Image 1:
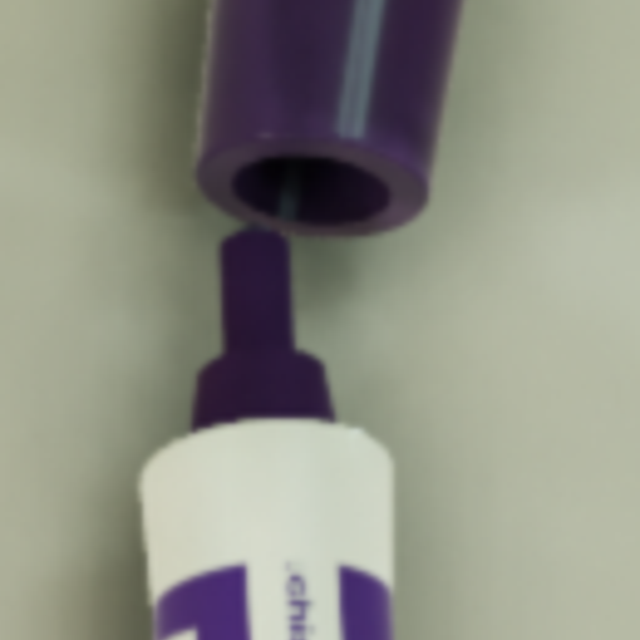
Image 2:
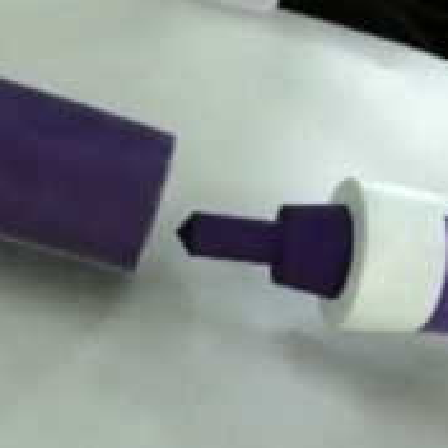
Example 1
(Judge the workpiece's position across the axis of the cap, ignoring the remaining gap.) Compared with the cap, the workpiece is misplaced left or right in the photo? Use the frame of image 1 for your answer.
Left
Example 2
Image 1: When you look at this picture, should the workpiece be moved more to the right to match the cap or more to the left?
right
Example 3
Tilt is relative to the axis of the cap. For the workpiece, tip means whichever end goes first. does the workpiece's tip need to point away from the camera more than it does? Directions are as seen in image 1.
no
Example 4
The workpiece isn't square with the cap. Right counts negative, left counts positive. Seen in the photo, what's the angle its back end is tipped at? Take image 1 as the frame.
-10°
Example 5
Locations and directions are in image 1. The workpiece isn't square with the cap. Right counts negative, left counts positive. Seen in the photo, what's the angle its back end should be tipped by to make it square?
10°
